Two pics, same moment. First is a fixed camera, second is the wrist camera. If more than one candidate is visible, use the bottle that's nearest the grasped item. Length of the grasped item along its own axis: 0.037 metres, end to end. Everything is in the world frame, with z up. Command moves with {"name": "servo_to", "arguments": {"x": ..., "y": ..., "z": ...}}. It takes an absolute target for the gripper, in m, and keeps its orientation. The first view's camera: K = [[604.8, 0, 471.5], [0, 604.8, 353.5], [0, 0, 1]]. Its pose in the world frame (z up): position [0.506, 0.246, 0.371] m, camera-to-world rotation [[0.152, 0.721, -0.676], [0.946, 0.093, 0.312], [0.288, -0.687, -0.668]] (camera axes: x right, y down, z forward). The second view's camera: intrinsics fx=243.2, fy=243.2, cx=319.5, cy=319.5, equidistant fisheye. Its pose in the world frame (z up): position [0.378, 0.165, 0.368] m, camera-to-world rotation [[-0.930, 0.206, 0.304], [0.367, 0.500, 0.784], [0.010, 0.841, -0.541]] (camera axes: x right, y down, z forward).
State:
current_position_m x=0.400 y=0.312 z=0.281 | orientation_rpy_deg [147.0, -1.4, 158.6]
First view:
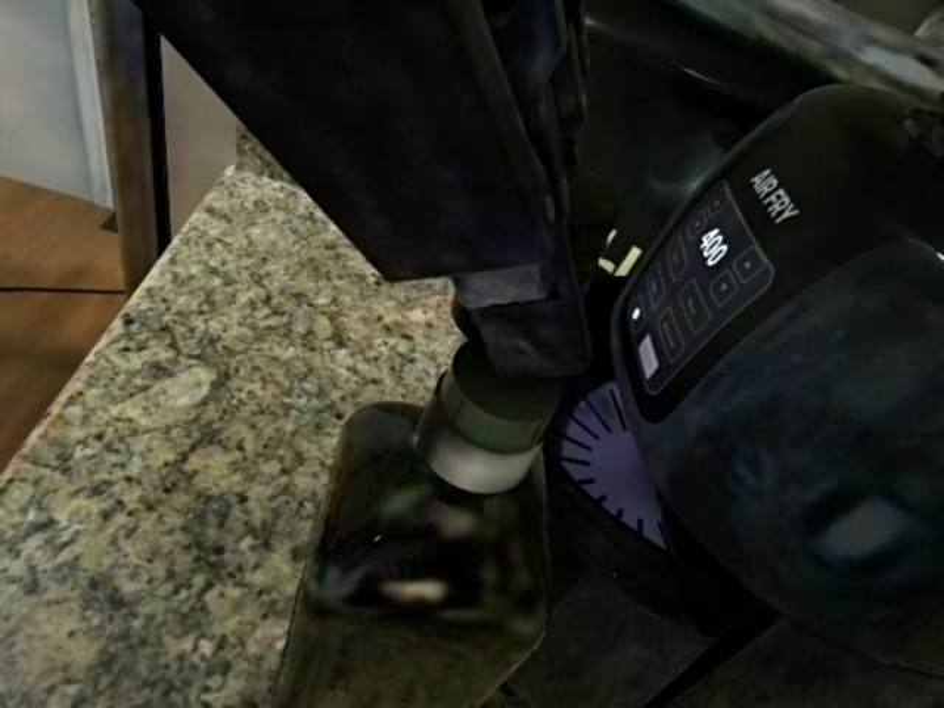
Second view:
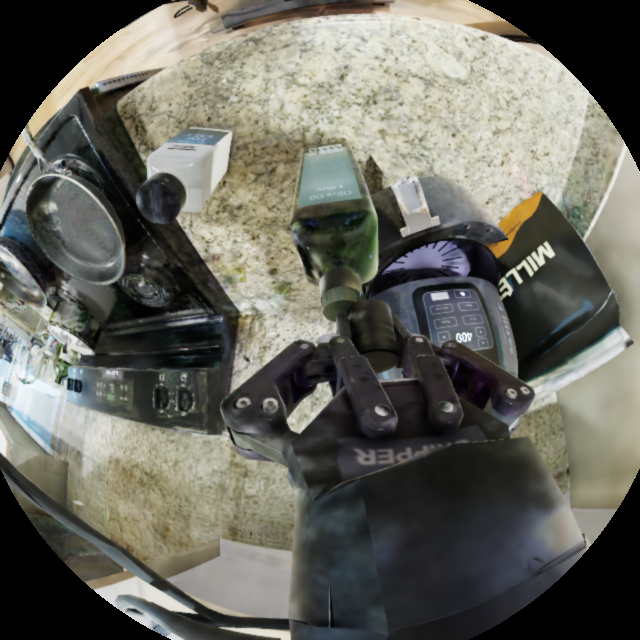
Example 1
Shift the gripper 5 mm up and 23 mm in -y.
{"name": "servo_to", "arguments": {"x": 0.400, "y": 0.289, "z": 0.286}}
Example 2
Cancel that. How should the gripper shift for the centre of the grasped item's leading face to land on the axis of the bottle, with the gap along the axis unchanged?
{"name": "servo_to", "arguments": {"x": 0.417, "y": 0.309, "z": 0.281}}
